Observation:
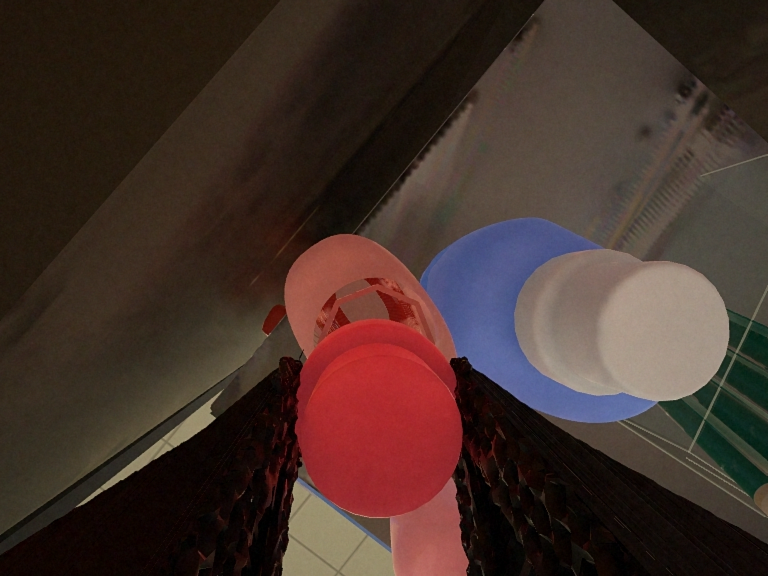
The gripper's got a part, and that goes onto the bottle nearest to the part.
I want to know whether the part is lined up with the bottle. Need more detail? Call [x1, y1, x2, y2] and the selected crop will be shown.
[160, 186, 550, 576]
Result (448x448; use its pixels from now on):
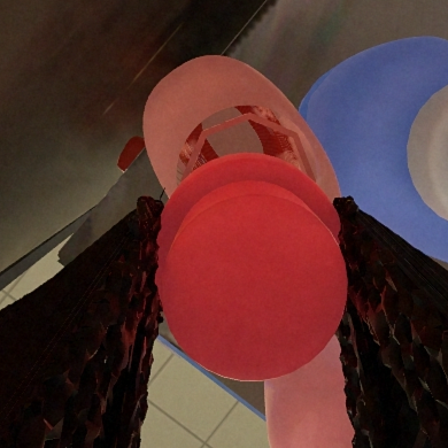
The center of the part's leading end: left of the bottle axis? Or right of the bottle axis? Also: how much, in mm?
Left, 0.9 mm
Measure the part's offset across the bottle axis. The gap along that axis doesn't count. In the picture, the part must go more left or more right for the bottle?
More right
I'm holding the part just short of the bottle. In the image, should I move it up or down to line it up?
up
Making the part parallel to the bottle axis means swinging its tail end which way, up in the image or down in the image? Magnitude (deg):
Down, 1 deg
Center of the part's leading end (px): (247, 241)
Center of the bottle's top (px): (248, 180)
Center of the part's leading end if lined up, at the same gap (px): (251, 187)
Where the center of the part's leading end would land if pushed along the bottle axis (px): (245, 228)
